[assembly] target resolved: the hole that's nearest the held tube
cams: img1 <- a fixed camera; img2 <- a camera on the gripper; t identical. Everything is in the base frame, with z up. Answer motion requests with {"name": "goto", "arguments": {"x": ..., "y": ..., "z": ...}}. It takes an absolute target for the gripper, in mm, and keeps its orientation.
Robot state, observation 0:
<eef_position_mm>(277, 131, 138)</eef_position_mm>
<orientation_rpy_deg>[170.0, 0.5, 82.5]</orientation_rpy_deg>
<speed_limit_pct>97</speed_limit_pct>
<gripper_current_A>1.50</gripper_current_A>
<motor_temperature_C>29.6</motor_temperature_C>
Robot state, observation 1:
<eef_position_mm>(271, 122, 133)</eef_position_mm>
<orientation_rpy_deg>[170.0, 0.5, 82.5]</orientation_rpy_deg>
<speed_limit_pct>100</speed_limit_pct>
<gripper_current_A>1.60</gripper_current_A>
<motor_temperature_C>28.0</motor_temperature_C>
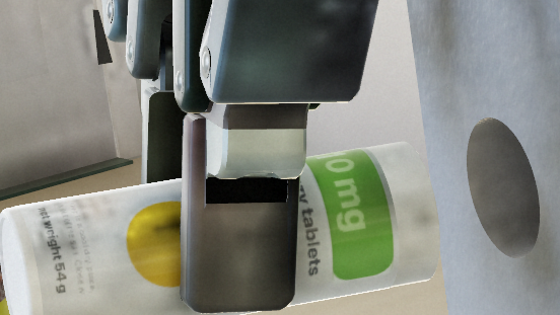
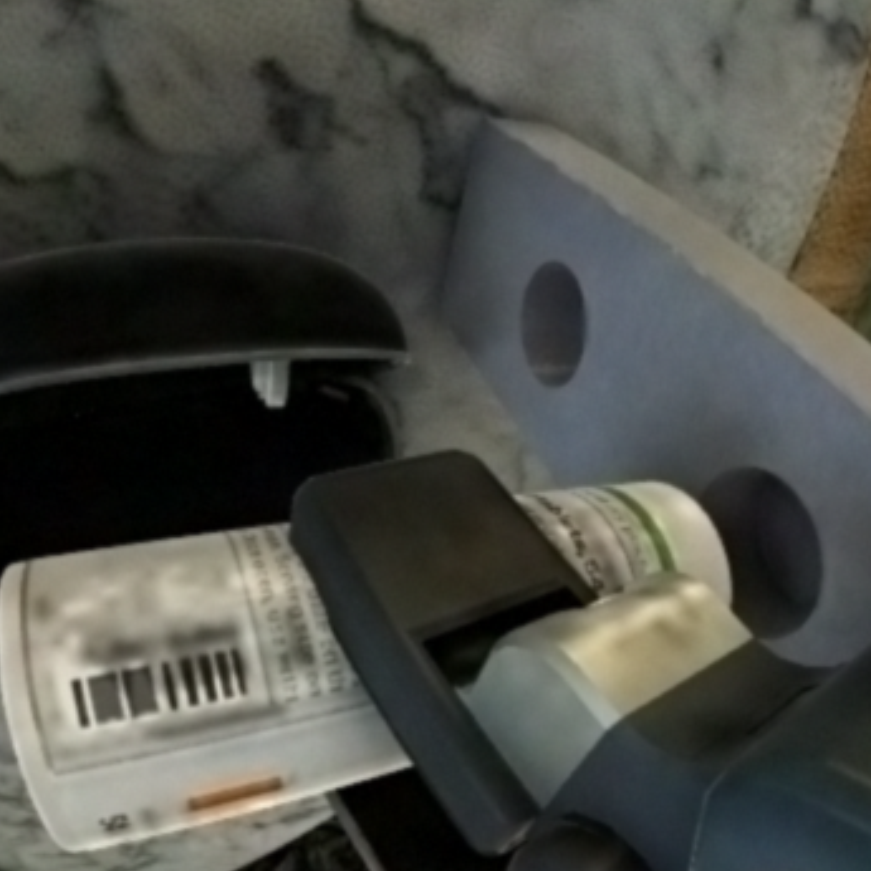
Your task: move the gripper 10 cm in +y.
{"name": "goto", "arguments": {"x": 271, "y": 222, "z": 133}}
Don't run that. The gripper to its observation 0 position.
{"name": "goto", "arguments": {"x": 277, "y": 131, "z": 138}}
